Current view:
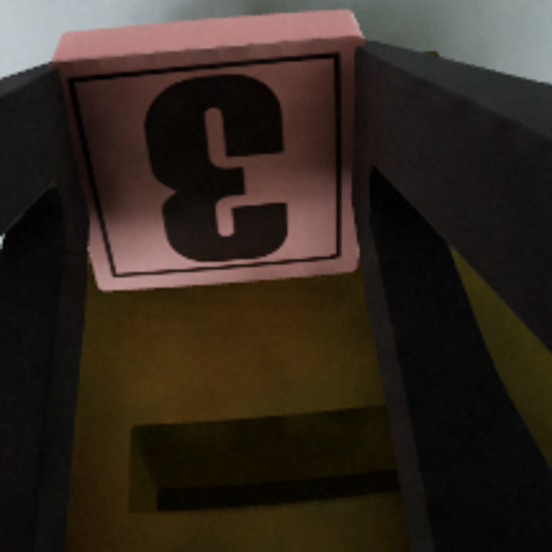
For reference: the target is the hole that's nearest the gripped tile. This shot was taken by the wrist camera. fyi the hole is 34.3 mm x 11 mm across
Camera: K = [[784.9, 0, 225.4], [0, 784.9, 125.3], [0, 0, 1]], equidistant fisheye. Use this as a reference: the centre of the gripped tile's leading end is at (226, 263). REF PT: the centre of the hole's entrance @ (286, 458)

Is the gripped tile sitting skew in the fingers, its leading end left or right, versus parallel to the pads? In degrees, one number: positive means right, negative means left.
0

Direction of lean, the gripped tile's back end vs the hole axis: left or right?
Right

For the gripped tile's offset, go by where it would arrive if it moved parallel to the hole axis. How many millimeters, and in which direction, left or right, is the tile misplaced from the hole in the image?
4.1 mm, left

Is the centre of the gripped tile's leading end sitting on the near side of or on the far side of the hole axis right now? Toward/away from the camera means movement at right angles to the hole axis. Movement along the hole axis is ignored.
Far side

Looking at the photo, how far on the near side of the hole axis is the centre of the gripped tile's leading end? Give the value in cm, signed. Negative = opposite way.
-2.21

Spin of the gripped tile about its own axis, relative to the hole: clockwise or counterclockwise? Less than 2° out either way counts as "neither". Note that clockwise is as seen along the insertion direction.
neither

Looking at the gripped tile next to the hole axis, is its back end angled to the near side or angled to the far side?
Far side
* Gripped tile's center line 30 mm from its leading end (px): (205, 33)
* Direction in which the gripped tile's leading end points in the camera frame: [0.07, 0.84, 0.54]
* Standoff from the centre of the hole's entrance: 0.80 cm
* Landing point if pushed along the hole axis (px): (232, 305)
